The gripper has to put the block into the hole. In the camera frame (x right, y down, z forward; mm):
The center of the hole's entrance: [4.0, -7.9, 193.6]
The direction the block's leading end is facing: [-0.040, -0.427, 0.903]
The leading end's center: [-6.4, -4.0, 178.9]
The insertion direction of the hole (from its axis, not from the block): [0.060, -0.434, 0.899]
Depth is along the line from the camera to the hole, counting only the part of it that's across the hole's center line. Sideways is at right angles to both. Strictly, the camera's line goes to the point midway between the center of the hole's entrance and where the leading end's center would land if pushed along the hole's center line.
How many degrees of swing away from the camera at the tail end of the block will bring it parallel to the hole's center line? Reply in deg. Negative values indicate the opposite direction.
1.3
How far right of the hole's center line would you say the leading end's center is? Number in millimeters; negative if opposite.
-9.8
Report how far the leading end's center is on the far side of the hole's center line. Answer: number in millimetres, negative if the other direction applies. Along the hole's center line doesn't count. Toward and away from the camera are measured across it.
-1.5
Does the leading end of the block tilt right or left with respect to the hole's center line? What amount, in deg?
Left, 5.6°
